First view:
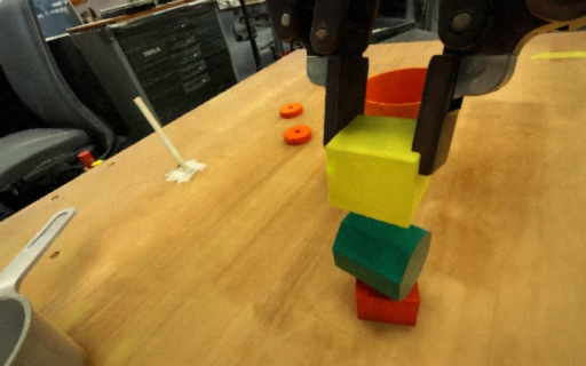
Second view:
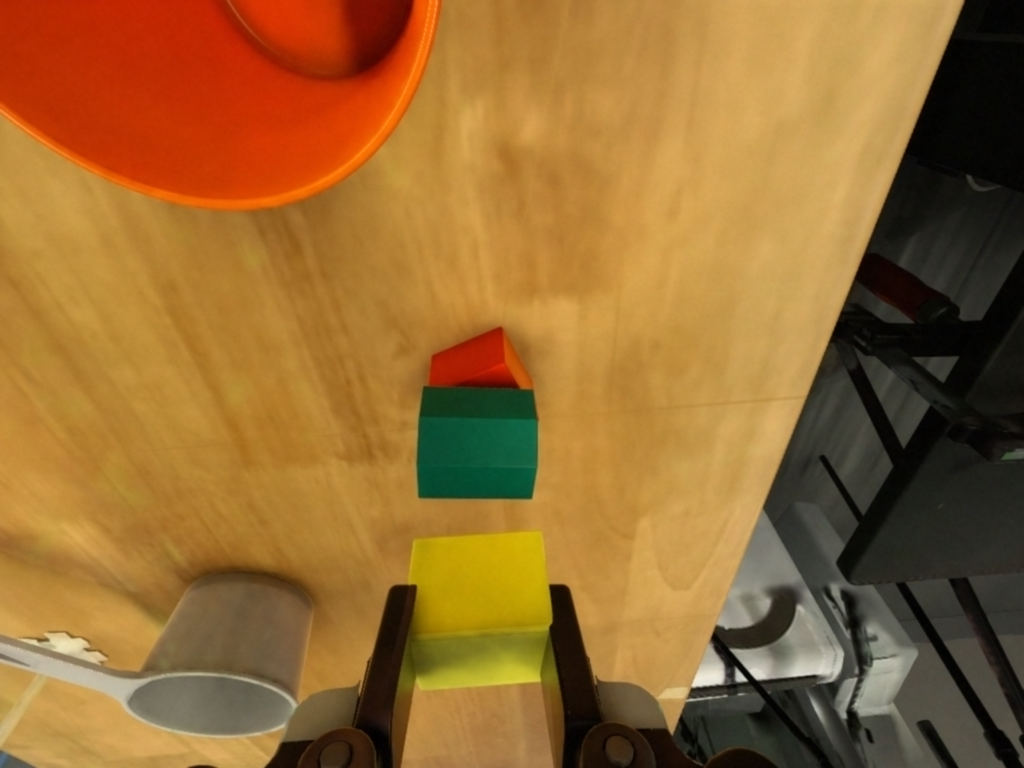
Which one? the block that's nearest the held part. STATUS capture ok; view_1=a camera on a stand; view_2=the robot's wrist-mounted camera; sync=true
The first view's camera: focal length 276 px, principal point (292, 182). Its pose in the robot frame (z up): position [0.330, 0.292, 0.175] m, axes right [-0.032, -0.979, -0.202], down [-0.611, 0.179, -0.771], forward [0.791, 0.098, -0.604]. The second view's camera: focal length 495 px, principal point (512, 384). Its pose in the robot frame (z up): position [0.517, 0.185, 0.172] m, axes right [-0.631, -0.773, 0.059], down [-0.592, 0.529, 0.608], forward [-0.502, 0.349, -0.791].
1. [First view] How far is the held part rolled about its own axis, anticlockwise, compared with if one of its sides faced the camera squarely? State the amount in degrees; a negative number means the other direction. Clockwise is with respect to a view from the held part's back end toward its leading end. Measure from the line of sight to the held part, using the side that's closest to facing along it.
-22
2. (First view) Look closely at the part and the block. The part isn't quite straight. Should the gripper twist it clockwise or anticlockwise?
clockwise
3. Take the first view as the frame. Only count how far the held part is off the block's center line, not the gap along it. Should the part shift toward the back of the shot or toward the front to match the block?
Toward the back
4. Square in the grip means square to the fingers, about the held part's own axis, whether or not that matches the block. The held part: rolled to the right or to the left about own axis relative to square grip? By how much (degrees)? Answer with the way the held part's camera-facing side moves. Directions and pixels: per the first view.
right, 6 degrees
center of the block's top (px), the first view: (381, 225)
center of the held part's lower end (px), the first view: (379, 194)
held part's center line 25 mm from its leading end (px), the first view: (377, 145)
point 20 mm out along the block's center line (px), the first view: (380, 195)
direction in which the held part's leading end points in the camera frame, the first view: [0.21, 0.77, 0.60]
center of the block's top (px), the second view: (476, 483)
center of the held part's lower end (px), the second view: (482, 561)
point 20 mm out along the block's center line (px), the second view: (476, 536)
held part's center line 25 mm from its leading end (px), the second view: (482, 652)
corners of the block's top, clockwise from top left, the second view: (415, 463), (538, 466), (532, 501), (416, 499)
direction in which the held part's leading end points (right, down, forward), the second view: [-0.05, -0.61, 0.79]
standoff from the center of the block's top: 25.2 mm
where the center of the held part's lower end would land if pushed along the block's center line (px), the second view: (481, 492)
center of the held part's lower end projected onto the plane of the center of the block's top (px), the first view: (379, 232)
